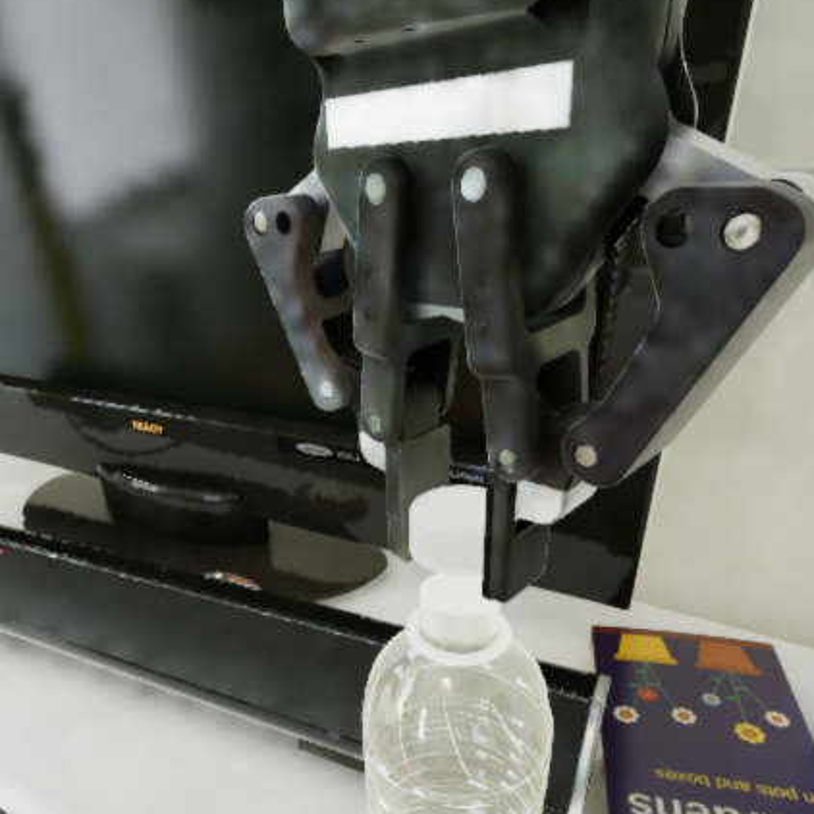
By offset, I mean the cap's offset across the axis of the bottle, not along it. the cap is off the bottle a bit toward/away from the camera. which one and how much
toward, 2.2 mm
